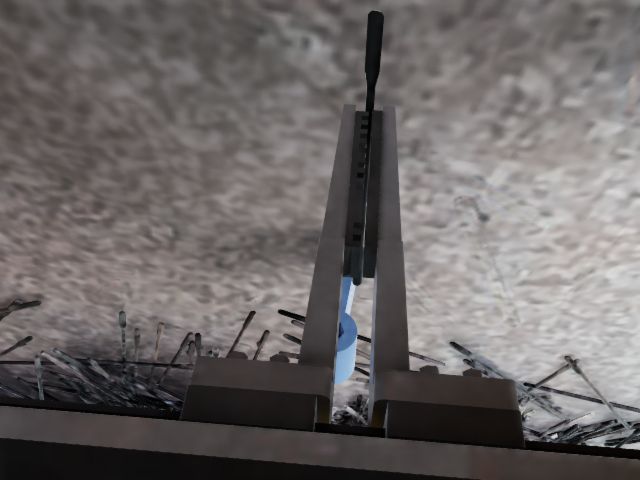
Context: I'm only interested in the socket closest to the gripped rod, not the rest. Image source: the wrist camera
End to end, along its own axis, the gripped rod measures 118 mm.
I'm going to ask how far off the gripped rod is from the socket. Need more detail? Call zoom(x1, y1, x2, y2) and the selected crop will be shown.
zoom(300, 250, 410, 360)
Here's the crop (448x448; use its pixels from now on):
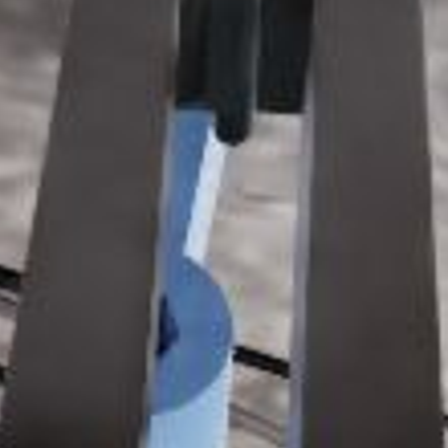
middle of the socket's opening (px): (134, 327)
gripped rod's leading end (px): (230, 139)
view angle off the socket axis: 27°
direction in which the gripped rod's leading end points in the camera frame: [0.00, 0.65, 0.76]
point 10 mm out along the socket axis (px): (135, 280)
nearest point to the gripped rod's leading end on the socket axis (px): (136, 220)
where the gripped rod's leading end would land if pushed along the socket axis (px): (222, 249)

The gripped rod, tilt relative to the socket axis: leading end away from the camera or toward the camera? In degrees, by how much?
Hard to tell from this view: somewhere between 46° toward and 4° away. I'd look again from closer, or from another side.

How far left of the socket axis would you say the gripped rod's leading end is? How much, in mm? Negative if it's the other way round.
-8.7

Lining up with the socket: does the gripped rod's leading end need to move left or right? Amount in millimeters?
left, 8.7 mm

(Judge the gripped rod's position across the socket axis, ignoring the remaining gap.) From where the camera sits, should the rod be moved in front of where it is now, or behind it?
in front

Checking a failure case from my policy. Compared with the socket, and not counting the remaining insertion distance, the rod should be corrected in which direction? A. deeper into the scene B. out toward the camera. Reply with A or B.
B

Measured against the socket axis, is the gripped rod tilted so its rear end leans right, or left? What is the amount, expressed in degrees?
Hard to tell from this view: probably between 15° left and 35° right. A closer look or another angle would help.
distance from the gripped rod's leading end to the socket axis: 12.9 mm
